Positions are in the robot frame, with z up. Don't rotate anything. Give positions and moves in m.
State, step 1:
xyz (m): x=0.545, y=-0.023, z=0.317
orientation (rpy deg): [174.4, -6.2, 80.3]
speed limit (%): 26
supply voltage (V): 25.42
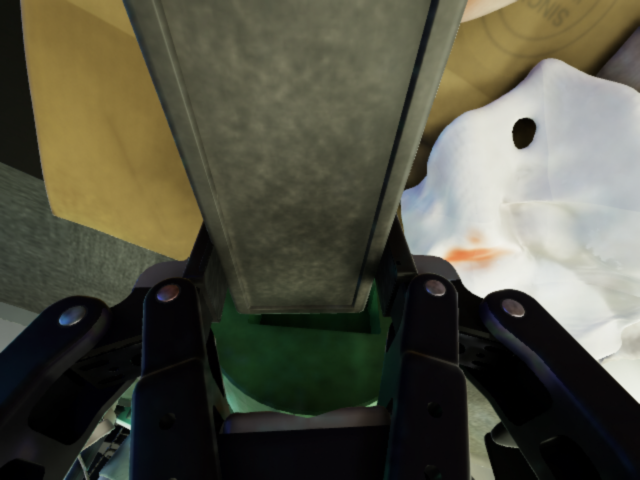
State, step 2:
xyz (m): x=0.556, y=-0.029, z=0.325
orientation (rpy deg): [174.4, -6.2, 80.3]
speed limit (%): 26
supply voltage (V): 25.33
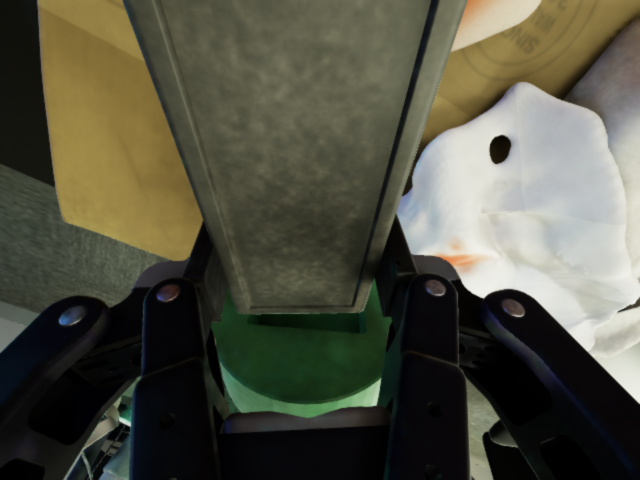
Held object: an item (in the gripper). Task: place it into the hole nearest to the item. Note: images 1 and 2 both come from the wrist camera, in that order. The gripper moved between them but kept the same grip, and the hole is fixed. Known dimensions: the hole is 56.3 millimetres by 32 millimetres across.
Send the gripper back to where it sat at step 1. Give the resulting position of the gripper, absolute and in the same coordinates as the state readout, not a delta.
x=0.545, y=-0.023, z=0.317
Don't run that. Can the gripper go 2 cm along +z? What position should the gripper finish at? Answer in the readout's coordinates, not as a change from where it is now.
x=0.556, y=-0.029, z=0.345
